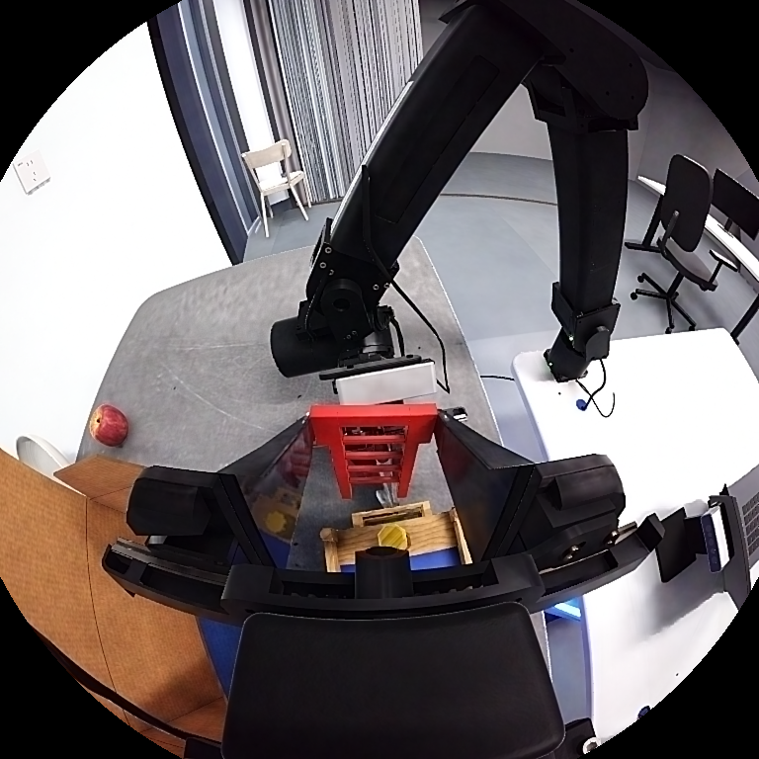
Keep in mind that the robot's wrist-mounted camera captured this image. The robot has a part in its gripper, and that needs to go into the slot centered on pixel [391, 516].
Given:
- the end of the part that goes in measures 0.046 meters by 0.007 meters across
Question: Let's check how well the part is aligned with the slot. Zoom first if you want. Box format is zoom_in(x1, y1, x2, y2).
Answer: zoom_in(240, 340, 440, 540)
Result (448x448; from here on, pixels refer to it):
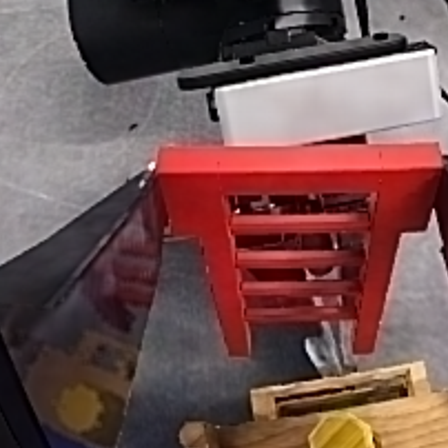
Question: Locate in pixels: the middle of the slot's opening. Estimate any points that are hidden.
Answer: (339, 395)
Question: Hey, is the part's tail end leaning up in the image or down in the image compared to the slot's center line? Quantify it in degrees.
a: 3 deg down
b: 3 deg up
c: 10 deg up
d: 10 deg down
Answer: c
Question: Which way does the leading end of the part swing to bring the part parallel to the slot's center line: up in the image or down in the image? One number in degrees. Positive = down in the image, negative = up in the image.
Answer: -10
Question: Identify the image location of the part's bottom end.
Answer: (300, 351)
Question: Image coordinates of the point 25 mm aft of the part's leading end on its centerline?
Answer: (300, 320)
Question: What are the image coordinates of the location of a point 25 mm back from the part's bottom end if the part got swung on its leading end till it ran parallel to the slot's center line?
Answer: (291, 334)
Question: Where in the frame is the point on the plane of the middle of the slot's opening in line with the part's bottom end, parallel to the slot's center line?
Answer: (307, 363)
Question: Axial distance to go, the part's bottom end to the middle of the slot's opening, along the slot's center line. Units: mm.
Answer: Hard to tell when looking along the axis: roughly 5 to 29 mm. A look from the side would help.
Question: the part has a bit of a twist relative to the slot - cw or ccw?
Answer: cw
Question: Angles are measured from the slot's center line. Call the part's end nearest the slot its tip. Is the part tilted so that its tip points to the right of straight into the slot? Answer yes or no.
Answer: no
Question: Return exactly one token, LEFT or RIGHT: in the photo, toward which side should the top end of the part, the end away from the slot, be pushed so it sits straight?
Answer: LEFT
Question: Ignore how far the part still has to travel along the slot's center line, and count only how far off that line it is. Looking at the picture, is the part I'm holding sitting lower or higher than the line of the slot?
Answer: higher
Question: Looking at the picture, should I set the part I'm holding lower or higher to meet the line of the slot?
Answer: lower
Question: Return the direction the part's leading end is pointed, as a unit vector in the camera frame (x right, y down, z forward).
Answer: [-0.01, 0.71, 0.71]
